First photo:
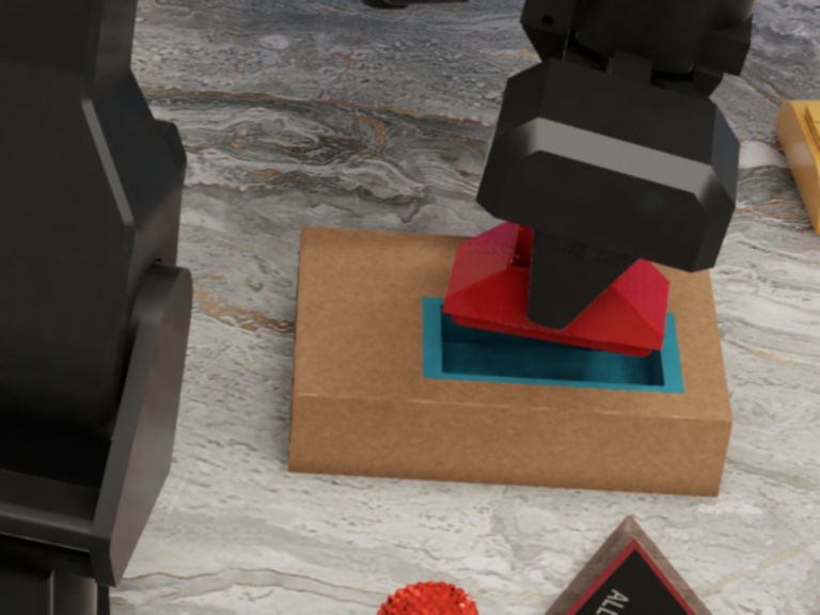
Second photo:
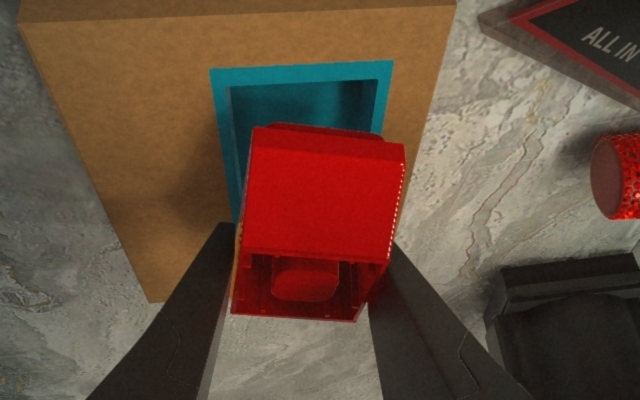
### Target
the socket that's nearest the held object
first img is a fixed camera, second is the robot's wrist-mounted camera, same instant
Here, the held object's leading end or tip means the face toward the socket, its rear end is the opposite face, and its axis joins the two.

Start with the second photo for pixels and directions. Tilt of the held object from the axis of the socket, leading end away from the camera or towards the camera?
away

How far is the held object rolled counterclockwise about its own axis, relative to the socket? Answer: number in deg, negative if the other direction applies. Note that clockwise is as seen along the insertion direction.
-9

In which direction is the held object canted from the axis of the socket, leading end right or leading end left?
right

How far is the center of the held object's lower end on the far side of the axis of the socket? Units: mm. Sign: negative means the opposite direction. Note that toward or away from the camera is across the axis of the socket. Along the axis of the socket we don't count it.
0.3
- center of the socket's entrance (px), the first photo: (551, 344)
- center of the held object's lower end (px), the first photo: (553, 318)
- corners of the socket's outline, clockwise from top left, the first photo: (440, 303), (656, 317), (664, 386), (442, 372)
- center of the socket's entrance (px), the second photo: (301, 170)
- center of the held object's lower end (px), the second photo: (305, 203)
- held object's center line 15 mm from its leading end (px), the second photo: (304, 255)
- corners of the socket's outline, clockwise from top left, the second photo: (224, 86), (378, 78), (355, 229), (245, 237)
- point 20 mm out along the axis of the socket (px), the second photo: (308, 238)
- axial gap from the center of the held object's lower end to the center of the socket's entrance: 9.7 mm
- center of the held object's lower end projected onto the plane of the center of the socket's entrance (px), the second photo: (301, 171)
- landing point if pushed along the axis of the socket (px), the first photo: (550, 344)

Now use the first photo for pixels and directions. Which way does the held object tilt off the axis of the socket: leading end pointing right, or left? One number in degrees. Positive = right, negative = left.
-1

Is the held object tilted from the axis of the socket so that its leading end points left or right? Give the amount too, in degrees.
1 deg left
